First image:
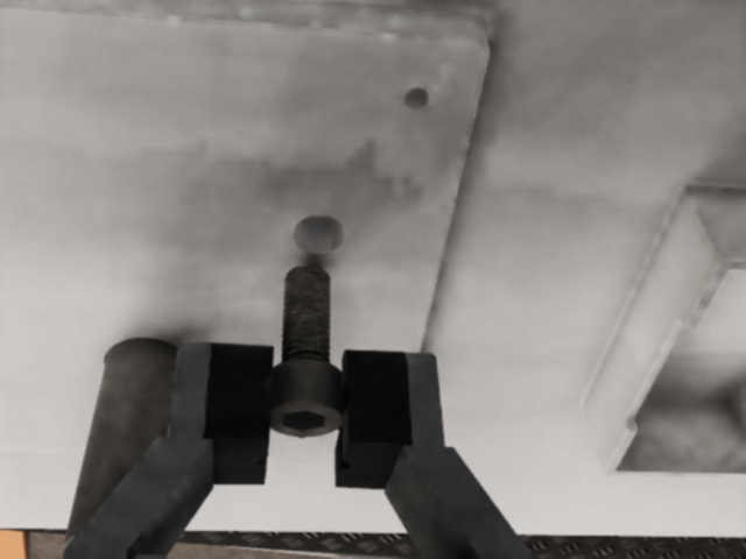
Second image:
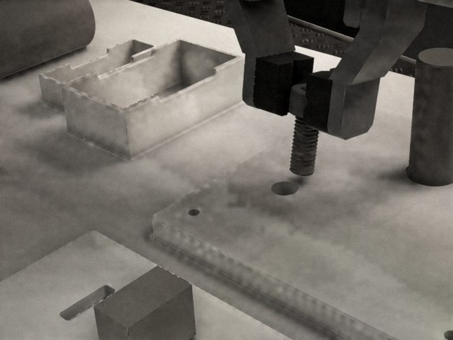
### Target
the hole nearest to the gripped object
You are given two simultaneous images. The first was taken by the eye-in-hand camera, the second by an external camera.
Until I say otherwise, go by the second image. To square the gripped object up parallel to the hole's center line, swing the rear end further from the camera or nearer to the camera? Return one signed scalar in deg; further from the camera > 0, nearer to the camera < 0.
-7.8
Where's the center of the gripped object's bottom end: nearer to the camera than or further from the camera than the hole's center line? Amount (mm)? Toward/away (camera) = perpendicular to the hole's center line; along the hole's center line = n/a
Further, 4.4 mm
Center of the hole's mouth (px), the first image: (319, 235)
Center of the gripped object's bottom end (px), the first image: (307, 277)
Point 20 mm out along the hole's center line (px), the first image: (319, 317)
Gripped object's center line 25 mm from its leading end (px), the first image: (304, 402)
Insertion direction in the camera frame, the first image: [-0.05, -0.70, 0.71]
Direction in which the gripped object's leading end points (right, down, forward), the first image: [-0.03, -0.81, 0.58]
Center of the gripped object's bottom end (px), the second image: (301, 171)
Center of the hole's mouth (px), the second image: (284, 188)
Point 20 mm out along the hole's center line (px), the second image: (283, 133)
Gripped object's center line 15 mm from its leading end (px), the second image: (306, 128)
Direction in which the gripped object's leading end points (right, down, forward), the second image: [-0.07, 0.92, 0.38]
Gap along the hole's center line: 3.7 mm
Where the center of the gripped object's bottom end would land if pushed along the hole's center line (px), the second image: (301, 181)
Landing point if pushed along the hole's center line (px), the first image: (307, 263)
